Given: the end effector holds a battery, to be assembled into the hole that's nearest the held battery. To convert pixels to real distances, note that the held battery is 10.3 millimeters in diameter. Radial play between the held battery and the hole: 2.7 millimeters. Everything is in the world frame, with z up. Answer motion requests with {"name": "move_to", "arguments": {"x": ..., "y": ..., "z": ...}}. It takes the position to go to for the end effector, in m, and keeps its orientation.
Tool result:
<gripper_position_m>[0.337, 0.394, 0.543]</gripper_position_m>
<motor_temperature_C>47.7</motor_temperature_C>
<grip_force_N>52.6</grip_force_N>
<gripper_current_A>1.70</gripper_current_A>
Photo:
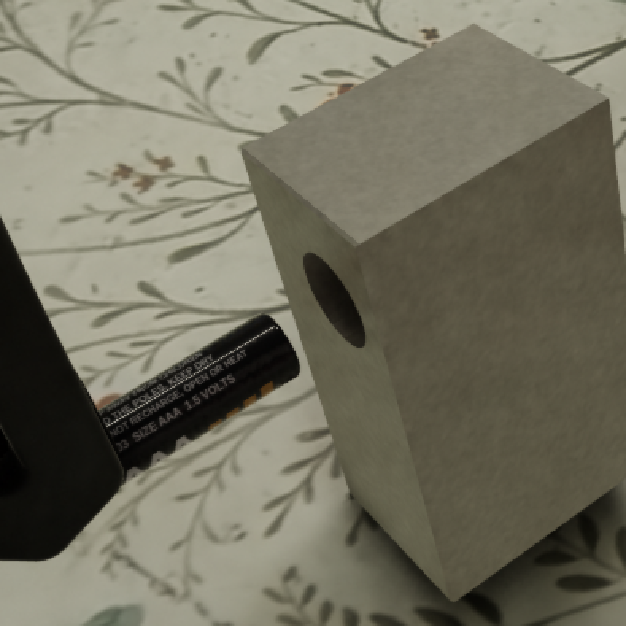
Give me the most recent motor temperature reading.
47.7 C

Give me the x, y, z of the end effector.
[0.337, 0.394, 0.543]

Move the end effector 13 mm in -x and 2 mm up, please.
{"name": "move_to", "arguments": {"x": 0.324, "y": 0.394, "z": 0.545}}
